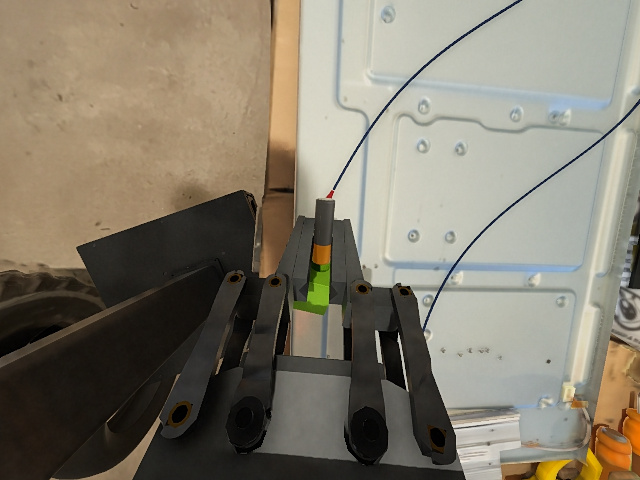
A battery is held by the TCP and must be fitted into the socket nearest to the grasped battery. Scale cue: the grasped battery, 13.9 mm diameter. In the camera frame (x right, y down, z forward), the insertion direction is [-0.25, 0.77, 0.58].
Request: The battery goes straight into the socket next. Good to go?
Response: Not yet. Tilt the battery's tail end 14 degrees right and 13 degrees towards the camera, pivoting on its leading end. Then push it straight in.
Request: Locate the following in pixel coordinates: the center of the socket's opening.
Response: [319, 264]
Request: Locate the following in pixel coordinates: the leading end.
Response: [321, 262]
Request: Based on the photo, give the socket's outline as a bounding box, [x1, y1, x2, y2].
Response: [309, 257, 329, 272]
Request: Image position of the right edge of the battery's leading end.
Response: [328, 263]
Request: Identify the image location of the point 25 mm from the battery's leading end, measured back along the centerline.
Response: [323, 232]
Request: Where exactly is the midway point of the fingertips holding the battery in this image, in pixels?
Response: [323, 232]
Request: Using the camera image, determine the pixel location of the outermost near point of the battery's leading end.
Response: [319, 266]
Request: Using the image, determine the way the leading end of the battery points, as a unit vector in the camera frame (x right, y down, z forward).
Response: [-0.06, 0.93, 0.36]
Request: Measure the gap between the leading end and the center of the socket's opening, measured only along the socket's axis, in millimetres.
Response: 3
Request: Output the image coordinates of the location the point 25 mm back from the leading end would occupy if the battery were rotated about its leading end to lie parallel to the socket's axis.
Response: [329, 238]
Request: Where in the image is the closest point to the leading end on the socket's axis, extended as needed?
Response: [320, 262]
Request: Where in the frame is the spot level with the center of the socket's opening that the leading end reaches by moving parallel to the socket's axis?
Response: [320, 264]
